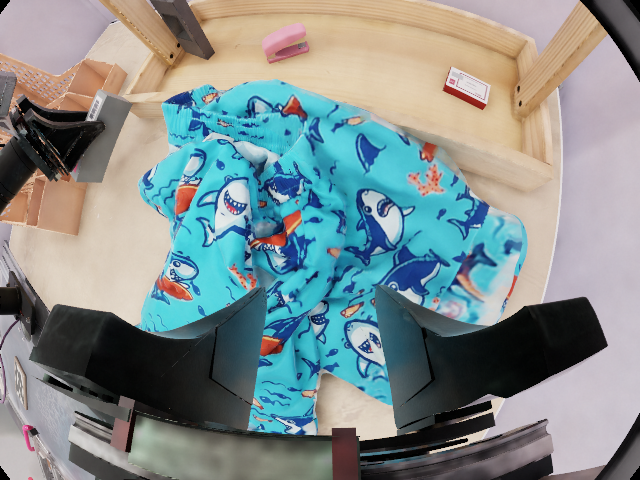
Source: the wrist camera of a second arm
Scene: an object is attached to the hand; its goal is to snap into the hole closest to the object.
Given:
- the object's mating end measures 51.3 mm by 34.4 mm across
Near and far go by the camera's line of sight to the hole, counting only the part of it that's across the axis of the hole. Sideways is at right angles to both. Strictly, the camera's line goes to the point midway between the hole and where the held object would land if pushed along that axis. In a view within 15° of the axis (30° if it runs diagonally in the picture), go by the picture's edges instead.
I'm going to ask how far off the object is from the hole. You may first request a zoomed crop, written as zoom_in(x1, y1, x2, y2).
zoom_in(0, 0, 240, 240)
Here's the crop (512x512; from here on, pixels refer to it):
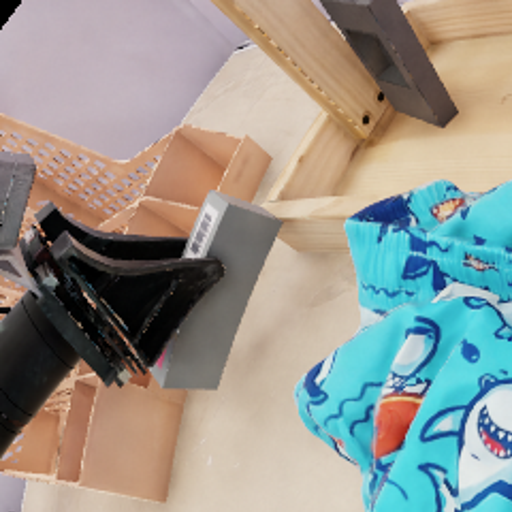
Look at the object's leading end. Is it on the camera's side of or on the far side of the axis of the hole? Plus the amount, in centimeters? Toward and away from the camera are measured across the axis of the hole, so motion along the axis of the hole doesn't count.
Unclear from this view: somewhere between 0.50 cm to the camera's side and 1.40 cm to the far side. I'd look again from closer, or from another side.
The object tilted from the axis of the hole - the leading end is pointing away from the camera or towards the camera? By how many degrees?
9° towards
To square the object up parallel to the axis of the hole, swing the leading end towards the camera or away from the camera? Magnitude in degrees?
9° away
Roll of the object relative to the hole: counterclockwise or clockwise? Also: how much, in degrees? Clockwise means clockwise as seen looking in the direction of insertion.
0°
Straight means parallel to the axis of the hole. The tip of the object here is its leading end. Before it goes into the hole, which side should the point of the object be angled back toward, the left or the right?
It should be angled back toward the right.
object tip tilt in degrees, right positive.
-11
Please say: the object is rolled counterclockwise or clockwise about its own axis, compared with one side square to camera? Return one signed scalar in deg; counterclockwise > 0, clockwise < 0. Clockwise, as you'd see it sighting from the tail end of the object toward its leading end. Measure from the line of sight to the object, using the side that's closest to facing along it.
-33
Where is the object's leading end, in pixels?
(246, 205)
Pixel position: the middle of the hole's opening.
(377, 58)
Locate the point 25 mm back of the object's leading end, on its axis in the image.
(230, 240)
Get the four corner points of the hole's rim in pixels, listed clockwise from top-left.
(344, 29), (376, 35), (409, 87), (378, 78)
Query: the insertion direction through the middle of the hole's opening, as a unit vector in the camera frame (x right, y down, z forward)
[0.56, -0.83, 0.03]
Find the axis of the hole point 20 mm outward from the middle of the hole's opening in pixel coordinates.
(356, 78)
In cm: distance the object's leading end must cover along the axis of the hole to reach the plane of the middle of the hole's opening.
12.85 cm
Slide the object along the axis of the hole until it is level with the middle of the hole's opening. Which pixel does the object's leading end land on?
(374, 58)
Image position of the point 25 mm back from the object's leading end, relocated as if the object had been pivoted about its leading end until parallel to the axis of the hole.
(224, 237)
